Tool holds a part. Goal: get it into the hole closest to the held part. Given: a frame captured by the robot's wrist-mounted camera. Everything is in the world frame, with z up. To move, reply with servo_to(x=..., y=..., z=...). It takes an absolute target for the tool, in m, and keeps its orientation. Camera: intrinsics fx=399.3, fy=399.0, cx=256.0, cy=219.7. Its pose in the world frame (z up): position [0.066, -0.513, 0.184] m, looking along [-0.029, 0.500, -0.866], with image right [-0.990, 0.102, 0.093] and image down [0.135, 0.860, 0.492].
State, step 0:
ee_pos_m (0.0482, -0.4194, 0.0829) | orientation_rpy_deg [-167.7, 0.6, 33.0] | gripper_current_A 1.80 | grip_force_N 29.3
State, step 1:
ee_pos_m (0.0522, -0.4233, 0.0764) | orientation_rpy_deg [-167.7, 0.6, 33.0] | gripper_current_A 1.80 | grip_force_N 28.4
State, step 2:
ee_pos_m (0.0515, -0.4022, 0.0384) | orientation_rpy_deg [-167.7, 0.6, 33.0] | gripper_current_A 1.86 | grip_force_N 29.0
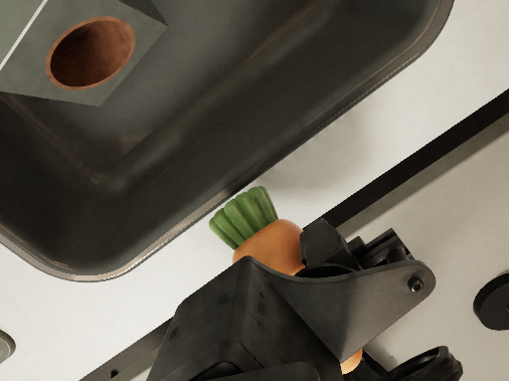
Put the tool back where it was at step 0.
servo_to(x=0.0482, y=-0.4194, z=0.0829)
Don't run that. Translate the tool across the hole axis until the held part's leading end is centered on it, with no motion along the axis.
servo_to(x=0.0631, y=-0.4099, z=0.0587)
